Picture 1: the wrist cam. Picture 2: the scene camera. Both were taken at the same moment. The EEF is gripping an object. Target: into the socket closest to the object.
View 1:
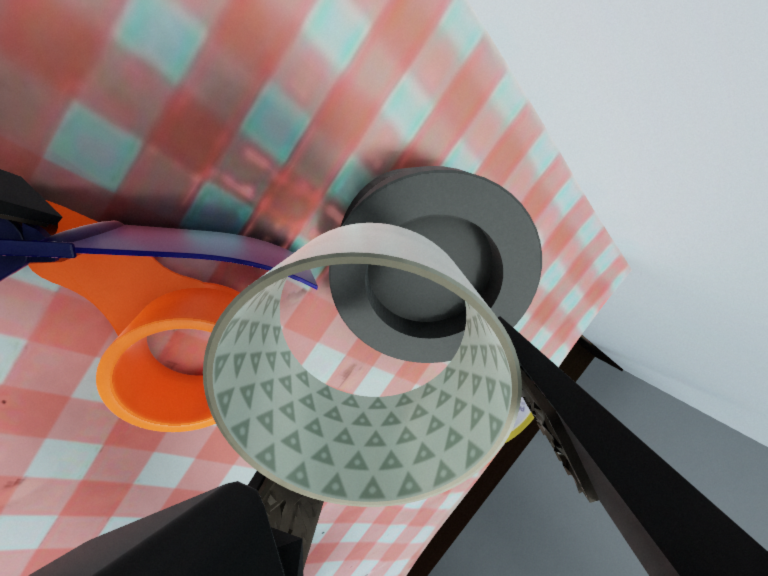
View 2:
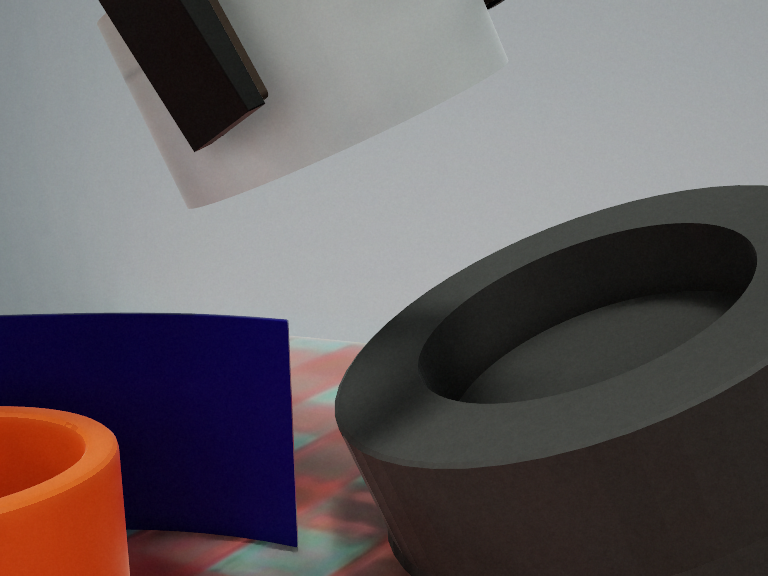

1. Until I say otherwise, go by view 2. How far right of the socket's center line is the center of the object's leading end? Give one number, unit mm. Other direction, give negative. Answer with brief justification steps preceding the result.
Leading end at (346, 132), socket at (579, 305)
Gap along the axis ≈ 59.4 mm
Pushed straight in, it lands at (443, 351)
Its miss has a component of 143.3 px left
Scale that way ≈ 4.14 px/mm
Offset = 143.3 / 4.14 = 34.6 mm
=> -34.6
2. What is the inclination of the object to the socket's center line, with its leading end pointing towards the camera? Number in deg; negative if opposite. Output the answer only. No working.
6
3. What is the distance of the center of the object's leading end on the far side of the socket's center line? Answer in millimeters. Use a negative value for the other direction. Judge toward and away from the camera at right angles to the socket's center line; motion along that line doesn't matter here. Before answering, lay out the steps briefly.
View 2: leading end at (346, 132), socket at (579, 305)
View 1: leading end at (372, 323), socket at (433, 283)
Let g be the gap along the axis, d the offset away from view 2's camera, and s the offset to the right in view 2
s ≈ -34.7 mm
In view 2 it looks 56.1 mm out along the axis: 0.92 g + 0.38 d + 0.03 s = 56.1
In view 1 it looks 8.5 mm out along the axis: 0.46 g - 0.78 d + 0.42 s = 8.5
Solving: g = 59.8 mm, d = 5.7 mm
=> 5.7
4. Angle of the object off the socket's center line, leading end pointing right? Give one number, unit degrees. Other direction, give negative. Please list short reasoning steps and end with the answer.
Leading end at (346, 132)
30 mm back along its center line: (290, 10)
If it were straight, that would be at (291, 10)
The difference has a component of 2.1 px left
At about 4.47 px/mm, that's 2.1 / 4.47 = 0.5 mm
Its tail end leans asin(0.5 / 30) = 1° that way, so its leading end points right
=> 1
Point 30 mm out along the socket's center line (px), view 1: (440, 309)
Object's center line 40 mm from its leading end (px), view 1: (362, 394)
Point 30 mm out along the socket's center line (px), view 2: (535, 193)
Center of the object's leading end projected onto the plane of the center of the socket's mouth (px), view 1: (378, 266)
